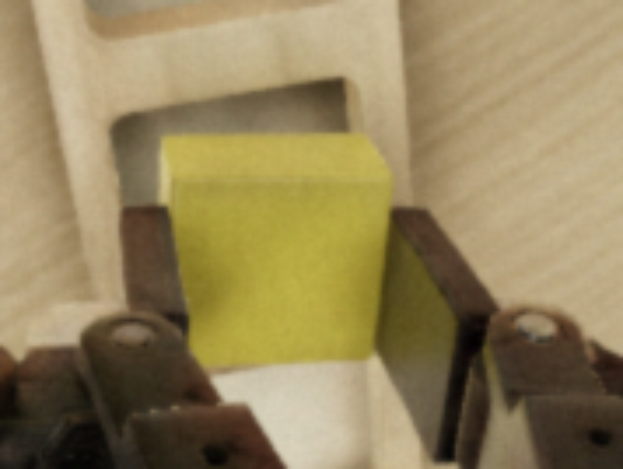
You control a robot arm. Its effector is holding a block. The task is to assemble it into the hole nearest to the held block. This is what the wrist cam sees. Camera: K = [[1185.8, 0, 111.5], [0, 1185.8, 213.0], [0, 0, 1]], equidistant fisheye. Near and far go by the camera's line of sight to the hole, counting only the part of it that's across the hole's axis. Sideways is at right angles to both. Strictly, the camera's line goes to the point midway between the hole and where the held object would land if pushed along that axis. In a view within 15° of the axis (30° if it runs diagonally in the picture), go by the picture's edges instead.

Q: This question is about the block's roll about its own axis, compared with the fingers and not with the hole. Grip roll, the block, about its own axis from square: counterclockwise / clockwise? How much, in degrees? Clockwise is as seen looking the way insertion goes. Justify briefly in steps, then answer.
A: Across its leading end, its midline runs from [157, 227] to [358, 224]
Square in the fingers, that would run from [158, 226] to [358, 225]
So it's rolled about 1° counterclockwise
Final answer: 1° counterclockwise
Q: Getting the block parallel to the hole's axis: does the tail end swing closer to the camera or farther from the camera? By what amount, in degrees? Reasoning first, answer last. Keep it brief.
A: If it were straight, the block would be seen about 30° from end-on
It's seen about 27° from end-on
Its tail end leans 30 - 27 = 3° closer to the camera, so its leading end points farther from the camera
Final answer: 3° farther
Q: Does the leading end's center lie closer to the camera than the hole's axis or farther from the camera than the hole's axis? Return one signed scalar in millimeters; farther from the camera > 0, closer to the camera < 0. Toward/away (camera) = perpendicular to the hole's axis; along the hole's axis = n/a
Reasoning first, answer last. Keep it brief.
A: Leading end at [259, 226], hole at [247, 208]
Gap along the axis ≈ 4.9 mm
Pushed straight in, it lands at [254, 211]
Its miss has a component of 5.4 px farther from the camera
Scale that way ≈ 5.52 px/mm
Offset = 5.4 / 5.52 = 1.0 mm
Final answer: 1.0
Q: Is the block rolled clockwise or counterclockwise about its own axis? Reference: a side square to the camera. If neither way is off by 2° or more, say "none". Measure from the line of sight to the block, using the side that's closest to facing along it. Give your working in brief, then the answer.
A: Across its leading end, its midline runs from [157, 227] to [358, 224]
Square to the camera, that would run from [164, 263] to [354, 188]
So it's rolled about 23° clockwise
Final answer: clockwise
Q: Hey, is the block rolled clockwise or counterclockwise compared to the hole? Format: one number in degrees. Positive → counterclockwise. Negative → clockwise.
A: -10
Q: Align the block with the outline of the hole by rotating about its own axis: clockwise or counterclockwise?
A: counterclockwise
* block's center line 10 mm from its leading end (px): [270, 254]
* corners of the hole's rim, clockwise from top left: [104, 117], [359, 73], [375, 290], [143, 331]
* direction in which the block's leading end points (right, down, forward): [-0.05, -0.41, 0.91]
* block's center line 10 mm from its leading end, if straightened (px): [270, 257]
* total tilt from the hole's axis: 3°
